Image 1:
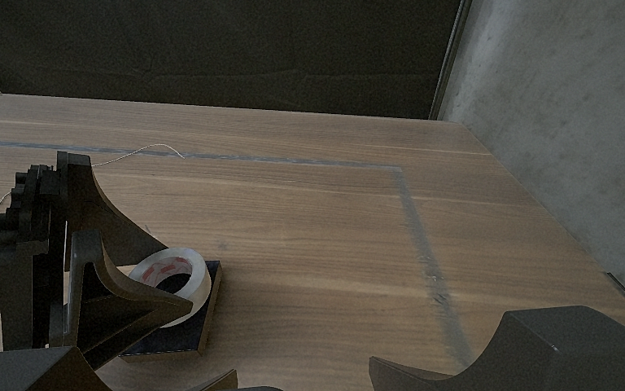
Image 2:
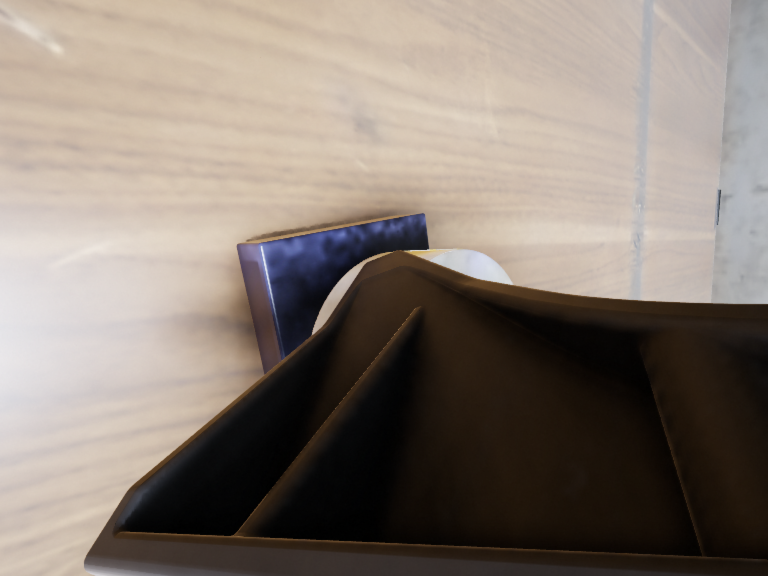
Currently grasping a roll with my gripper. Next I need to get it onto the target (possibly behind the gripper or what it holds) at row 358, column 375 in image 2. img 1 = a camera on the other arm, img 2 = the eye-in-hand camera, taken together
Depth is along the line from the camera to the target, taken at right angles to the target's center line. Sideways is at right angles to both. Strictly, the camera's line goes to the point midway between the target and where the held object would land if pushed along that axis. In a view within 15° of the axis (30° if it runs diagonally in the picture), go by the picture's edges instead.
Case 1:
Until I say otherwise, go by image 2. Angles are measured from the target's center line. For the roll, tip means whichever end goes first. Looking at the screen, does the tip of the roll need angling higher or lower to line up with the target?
Higher
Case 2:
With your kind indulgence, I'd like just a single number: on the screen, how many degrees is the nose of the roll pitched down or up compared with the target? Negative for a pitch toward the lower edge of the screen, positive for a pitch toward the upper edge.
-3°
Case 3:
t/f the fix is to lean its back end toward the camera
true
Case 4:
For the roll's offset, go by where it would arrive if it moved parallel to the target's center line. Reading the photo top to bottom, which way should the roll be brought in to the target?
Toward the bottom
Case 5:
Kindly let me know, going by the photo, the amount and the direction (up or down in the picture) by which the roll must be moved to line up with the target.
Down, 3.6 mm
